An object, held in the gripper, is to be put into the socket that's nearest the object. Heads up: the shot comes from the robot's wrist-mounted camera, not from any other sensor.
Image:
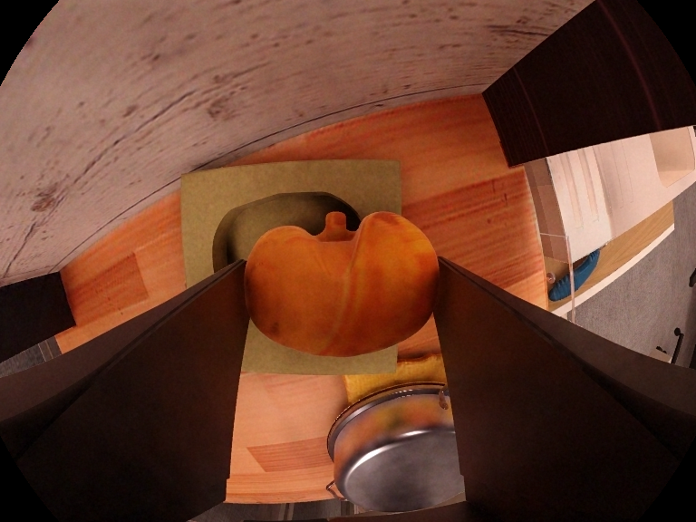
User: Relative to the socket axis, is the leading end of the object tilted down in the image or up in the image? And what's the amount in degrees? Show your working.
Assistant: Leading end at (341, 281)
20 mm back along its center line: (341, 300)
If it were straight, that would be at (340, 297)
The difference has a component of 2.9 px down in the image
At about 3.47 px/mm, that's 2.9 / 3.47 = 0.8 mm
Its rear end leans asin(0.8 / 20) = 2° that way, so its leading end points up in the image
Final answer: 2 degrees up

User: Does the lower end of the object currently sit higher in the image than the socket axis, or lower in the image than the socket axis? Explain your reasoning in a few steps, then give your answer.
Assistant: Leading end at (341, 281), socket at (286, 256)
Gap along the axis ≈ 12.3 mm
Pushed straight in, it lands at (341, 274)
Its miss has a component of 18.5 px down in the image
Scale that way ≈ 2.52 px/mm
Offset = 18.5 / 2.52 = 7.3 mm
Final answer: Lower
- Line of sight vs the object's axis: 15 degrees
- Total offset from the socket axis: 23.0 mm
